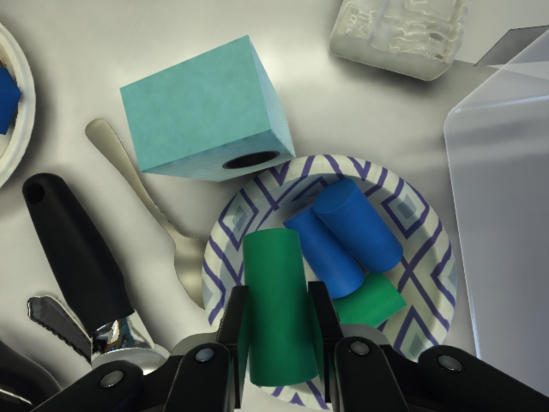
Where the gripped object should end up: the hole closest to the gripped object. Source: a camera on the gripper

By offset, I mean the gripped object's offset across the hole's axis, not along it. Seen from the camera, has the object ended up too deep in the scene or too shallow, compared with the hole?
Too shallow
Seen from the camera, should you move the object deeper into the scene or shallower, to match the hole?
Deeper
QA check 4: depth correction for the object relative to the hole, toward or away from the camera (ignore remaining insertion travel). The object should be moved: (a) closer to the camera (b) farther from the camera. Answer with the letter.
b
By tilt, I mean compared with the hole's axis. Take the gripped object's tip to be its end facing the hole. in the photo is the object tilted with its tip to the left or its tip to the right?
right
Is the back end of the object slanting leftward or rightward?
It slants leftward.
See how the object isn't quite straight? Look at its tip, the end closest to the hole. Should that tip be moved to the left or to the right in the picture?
Left
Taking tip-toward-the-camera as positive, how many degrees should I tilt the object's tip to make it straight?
22 degrees
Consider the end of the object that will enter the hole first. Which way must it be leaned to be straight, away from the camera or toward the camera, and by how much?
Toward the camera, 22°
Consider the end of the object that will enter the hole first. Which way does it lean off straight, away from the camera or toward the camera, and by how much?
Away from the camera, 22°
